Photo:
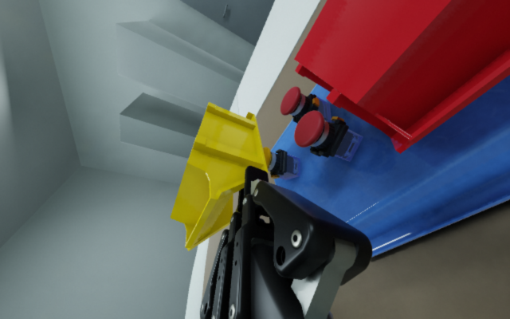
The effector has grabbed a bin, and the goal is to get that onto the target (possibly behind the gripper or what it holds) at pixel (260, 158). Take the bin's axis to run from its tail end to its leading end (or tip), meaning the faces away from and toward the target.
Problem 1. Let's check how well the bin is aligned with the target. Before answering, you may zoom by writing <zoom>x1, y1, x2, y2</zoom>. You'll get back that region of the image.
<zoom>150, 70, 320, 240</zoom>
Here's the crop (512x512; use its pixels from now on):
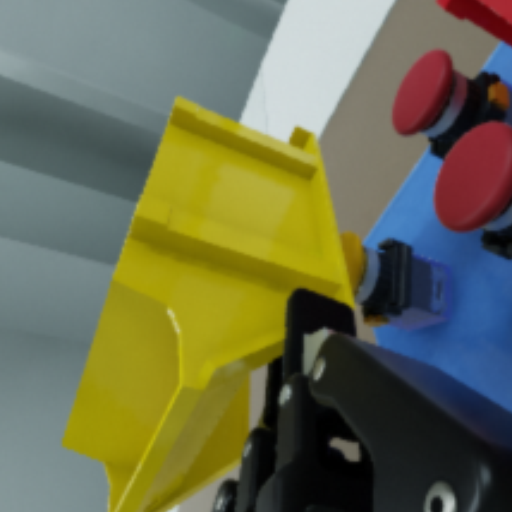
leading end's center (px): [282, 283]
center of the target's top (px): [333, 267]
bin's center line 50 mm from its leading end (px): [187, 254]
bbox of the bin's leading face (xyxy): [240, 134, 356, 466]
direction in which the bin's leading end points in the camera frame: [0.89, 0.29, 0.36]
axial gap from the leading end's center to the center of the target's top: 19.7 mm
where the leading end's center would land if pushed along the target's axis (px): [315, 292]

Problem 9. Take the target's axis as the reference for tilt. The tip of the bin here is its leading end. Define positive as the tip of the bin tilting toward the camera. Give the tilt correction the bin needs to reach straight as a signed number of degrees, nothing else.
-2

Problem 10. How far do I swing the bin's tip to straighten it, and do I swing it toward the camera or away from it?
2°, away from the camera

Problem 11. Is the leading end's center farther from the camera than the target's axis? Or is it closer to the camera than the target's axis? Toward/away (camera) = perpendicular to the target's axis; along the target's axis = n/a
farther

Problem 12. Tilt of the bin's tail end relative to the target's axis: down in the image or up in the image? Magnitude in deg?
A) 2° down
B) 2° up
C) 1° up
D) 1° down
B

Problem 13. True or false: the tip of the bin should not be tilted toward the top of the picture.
False
